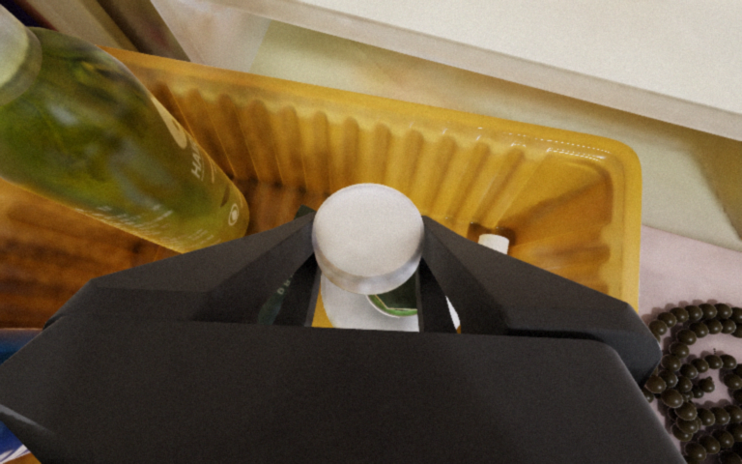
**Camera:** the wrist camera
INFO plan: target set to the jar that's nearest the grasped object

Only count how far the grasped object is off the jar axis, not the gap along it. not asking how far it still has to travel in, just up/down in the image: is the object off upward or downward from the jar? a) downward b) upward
b
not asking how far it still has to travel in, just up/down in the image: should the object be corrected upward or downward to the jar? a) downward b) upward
a
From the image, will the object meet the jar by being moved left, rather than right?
No
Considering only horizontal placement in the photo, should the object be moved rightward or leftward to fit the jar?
It should be moved rightward.
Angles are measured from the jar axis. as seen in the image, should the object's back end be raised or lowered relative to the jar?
it should be lowered.
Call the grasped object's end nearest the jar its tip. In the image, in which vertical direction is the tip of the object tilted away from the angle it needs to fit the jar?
Down
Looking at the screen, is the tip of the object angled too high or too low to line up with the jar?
Too low
